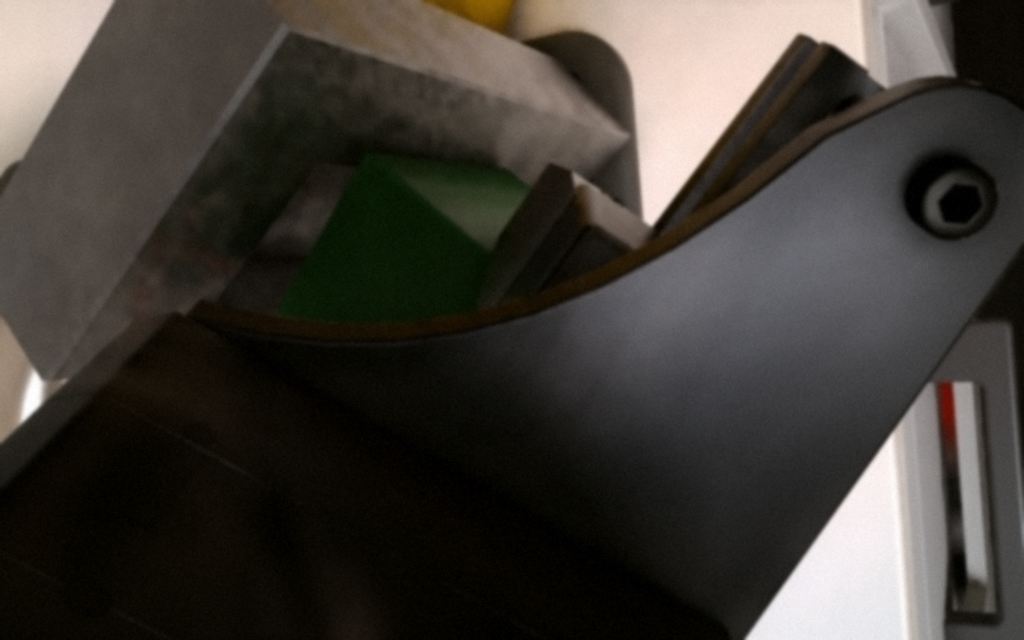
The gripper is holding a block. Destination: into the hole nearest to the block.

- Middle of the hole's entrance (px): [358, 247]
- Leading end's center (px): [400, 233]
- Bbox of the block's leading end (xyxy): [274, 150, 505, 312]
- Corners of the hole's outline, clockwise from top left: [319, 162], [489, 186], [386, 308], [200, 321]
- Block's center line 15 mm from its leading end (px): [474, 295]
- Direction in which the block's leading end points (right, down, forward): [-0.73, -0.62, 0.30]
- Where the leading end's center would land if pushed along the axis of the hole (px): [385, 214]
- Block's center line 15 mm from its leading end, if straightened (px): [461, 308]
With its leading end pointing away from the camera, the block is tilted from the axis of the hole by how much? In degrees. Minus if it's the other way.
1
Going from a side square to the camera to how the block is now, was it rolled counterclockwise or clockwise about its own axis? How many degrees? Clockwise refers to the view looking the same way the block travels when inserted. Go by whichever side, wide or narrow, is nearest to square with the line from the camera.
Counterclockwise, 21 degrees
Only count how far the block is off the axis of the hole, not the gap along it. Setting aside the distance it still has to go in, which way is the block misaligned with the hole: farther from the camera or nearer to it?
Nearer
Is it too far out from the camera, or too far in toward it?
Too far in toward the camera, 3 mm.
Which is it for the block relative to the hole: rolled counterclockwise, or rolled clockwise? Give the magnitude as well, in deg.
0 degrees
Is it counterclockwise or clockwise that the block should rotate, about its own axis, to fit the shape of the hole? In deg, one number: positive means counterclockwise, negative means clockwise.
0
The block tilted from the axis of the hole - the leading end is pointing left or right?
Left
